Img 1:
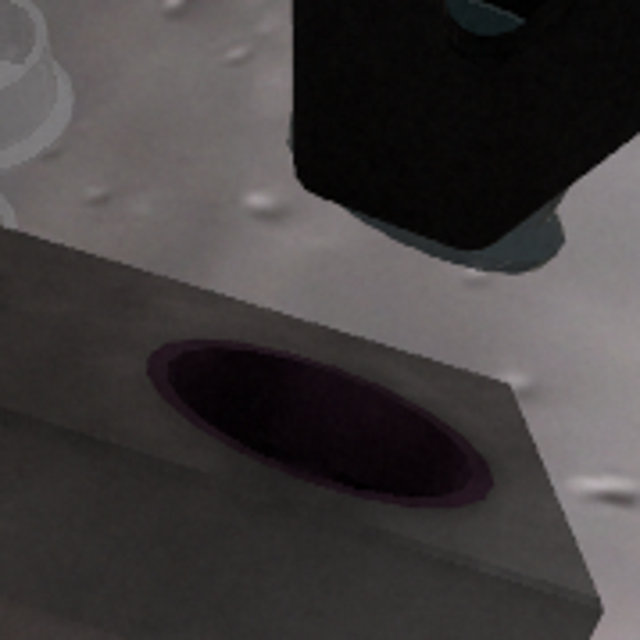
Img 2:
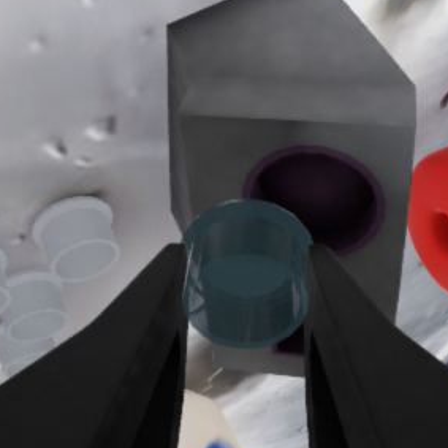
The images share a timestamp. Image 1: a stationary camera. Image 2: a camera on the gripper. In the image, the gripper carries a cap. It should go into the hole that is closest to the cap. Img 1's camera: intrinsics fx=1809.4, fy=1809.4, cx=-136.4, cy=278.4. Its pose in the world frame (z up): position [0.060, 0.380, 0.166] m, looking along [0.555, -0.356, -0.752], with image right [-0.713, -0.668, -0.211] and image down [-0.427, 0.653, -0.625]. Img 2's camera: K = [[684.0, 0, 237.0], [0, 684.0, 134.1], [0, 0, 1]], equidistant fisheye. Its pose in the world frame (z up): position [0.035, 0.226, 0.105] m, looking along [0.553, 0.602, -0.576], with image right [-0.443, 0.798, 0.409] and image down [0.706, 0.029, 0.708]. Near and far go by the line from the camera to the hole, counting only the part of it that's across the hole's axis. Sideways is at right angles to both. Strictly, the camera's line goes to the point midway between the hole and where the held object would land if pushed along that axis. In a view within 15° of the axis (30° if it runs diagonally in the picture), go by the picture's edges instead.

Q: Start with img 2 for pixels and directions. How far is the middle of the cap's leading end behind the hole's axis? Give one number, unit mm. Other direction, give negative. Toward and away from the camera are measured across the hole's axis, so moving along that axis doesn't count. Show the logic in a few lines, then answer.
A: Img 2: leading end at [247, 254], hole at [313, 205]
Img 1: leading end at [417, 190], hole at [317, 417]
Let g be the gap along the axis, d the offset away from img 2's camera, and s the offset to the right in img 2
s ≈ -9.3 mm
In img 2 it looks 10.1 mm out along the axis: 0.63 g + 0.77 d + 0.04 s = 10.1
In img 1 it looks 19.4 mm out along the axis: 0.94 g + 0.02 d - 0.33 s = 19.4
Solving: g = 17.4 mm, d = -0.6 mm
So: -0.6

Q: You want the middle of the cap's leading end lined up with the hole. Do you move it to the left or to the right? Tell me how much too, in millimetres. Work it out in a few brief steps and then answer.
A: Leading end at [247, 254], hole at [313, 205]
Gap along the axis ≈ 17.3 mm
Pushed straight in, it lands at [265, 191]
Its miss has a component of 49.4 px to the left
Scale that way ≈ 5.33 px/mm
Offset = 49.4 / 5.33 = 9.3 mm
So: right, 9.3 mm

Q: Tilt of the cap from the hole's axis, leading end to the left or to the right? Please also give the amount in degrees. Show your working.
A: Leading end at [247, 254]
10 mm back along its center line: [245, 291]
If it were straight, that would be at [234, 296]
The difference has a component of 10.1 px to the right
At about 6.38 px/mm, that's 10.1 / 6.38 = 1.6 mm
Its tail end leans asin(1.6 / 10) = 9° that way, so its leading end points to the left
So: left, 9 degrees

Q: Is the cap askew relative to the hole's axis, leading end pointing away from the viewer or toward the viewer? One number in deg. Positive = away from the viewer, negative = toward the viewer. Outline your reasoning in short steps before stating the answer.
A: Leading end at [247, 254]
10 mm back along its center line: [245, 291]
If it were straight, that would be at [234, 296]
The difference has a component of 6.2 px toward the viewer
At about 4.24 px/mm, that's 6.2 / 4.24 = 1.5 mm
Its tail end leans asin(1.5 / 10) = 9° that way, so its leading end points away from the viewer
So: 9
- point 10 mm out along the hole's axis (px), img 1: [362, 299]
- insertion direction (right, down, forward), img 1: [-0.25, 0.91, 0.33]
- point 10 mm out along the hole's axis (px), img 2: [305, 240]
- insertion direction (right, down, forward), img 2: [0.21, -0.54, 0.82]
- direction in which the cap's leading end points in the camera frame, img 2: [0.03, -0.45, 0.89]
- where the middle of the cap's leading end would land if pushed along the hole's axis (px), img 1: [342, 387]

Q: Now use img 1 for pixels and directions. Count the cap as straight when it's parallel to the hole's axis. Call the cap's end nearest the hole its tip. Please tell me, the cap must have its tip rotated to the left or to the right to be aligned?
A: To the right.

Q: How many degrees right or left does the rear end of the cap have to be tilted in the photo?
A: 8° left.
